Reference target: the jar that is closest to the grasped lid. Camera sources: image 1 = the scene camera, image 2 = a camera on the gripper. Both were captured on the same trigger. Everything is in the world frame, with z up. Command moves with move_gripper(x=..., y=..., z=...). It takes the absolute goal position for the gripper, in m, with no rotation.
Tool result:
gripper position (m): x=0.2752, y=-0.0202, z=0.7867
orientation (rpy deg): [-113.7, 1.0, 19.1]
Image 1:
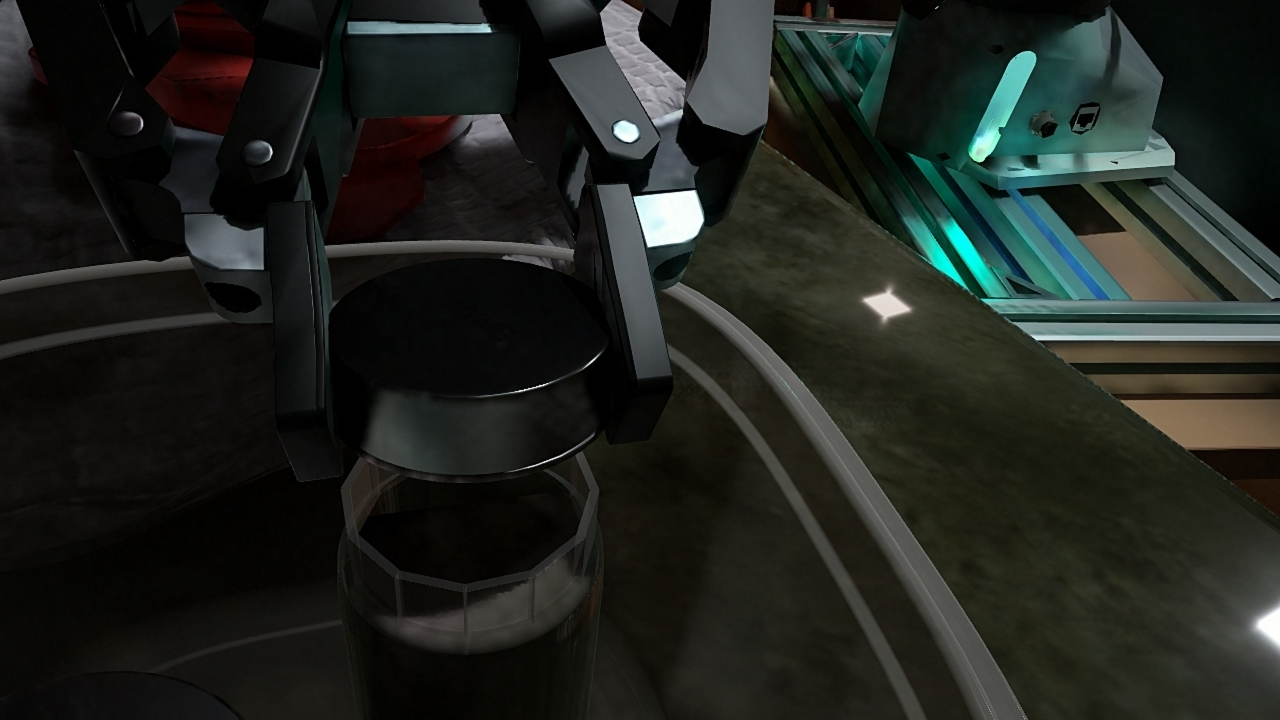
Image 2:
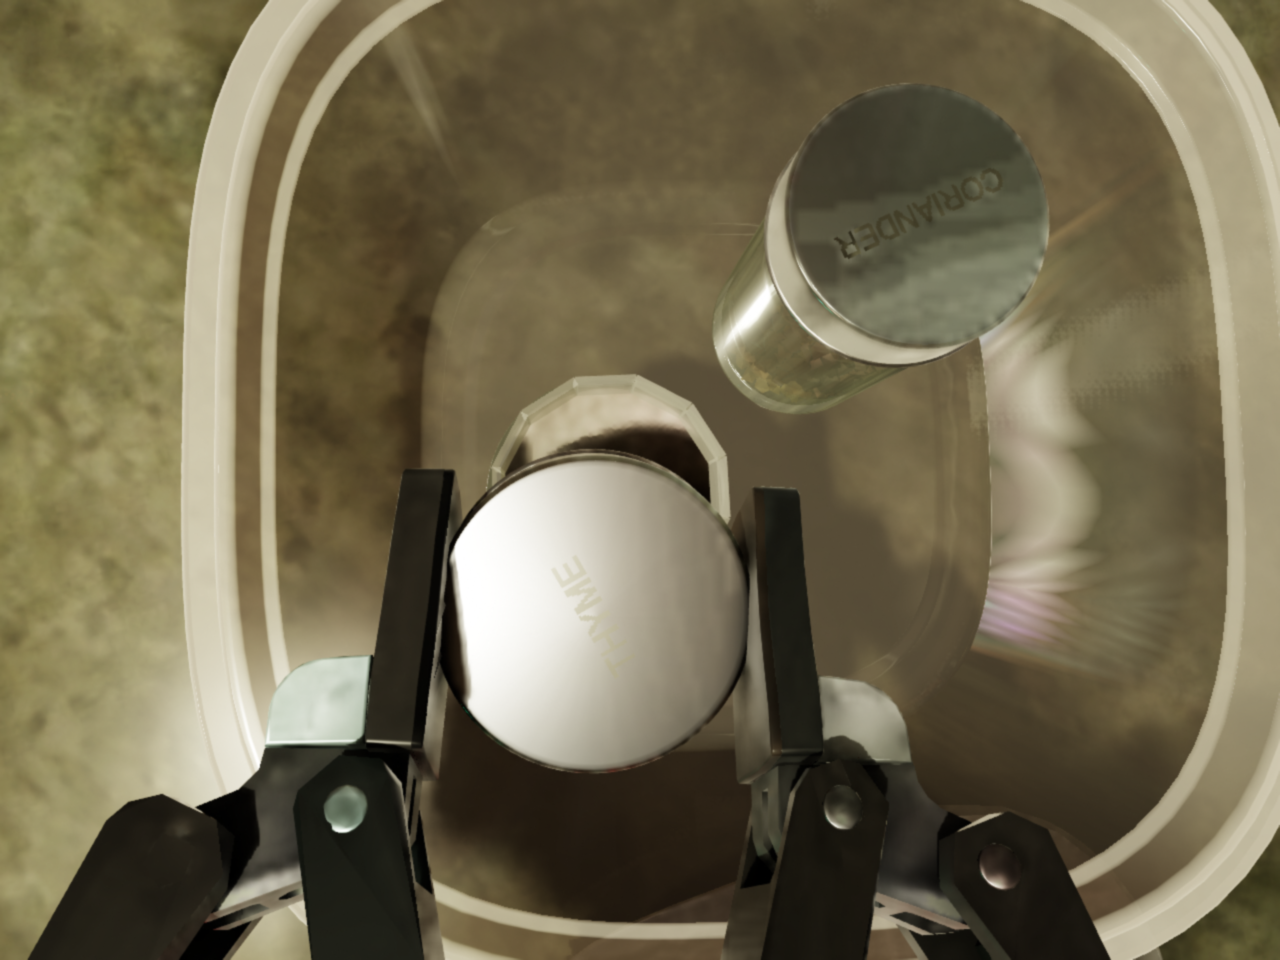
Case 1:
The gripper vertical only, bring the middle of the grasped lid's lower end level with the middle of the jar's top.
move_gripper(x=0.2752, y=-0.0202, z=0.7823)

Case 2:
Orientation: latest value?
[-113.7, 1.0, 19.1]
